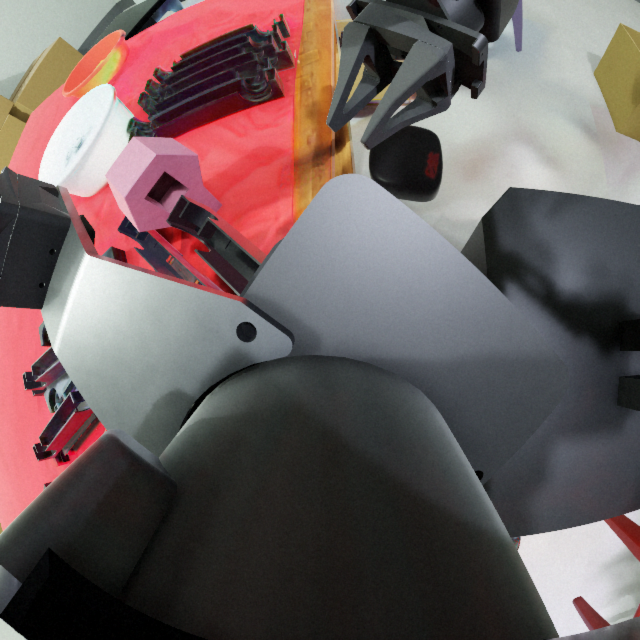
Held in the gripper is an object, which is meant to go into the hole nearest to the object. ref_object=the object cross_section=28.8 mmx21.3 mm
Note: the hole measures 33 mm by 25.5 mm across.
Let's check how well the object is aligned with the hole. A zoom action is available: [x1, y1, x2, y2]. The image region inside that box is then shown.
[80, 90, 270, 280]
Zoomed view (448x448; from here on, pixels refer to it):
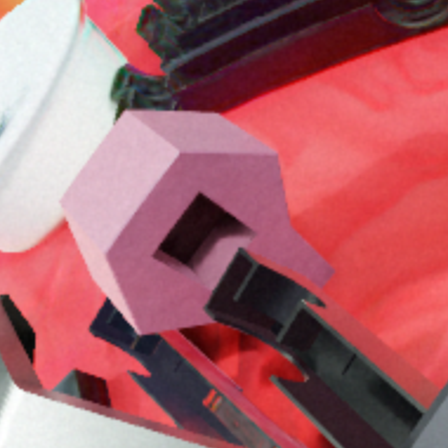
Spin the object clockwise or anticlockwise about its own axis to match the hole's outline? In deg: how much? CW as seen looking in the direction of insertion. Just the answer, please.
clockwise, 8°
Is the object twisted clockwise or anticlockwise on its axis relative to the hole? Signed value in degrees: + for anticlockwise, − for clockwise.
+8
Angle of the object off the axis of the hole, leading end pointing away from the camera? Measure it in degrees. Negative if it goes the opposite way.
+5
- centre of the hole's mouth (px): (206, 244)
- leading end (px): (255, 291)
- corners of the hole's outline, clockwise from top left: (199, 191), (257, 233), (213, 291), (151, 256)
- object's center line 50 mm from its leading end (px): (345, 374)
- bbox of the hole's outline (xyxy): [151, 191, 257, 291]
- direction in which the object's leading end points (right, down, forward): [-0.71, -0.63, 0.32]
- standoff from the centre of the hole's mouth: 35.8 mm
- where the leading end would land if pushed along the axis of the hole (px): (200, 242)
